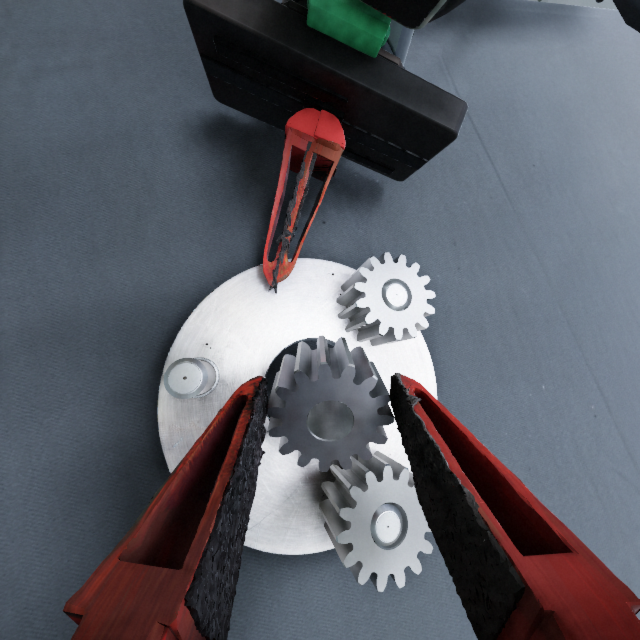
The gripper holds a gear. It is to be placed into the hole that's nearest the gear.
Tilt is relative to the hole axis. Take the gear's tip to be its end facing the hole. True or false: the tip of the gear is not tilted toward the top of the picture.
False

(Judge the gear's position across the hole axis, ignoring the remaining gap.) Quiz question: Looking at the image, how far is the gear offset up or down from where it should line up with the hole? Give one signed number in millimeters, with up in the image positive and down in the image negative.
+4 mm

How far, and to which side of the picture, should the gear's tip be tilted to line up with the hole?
11.5° to the left

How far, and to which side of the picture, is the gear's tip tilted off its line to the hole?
11.5° to the right
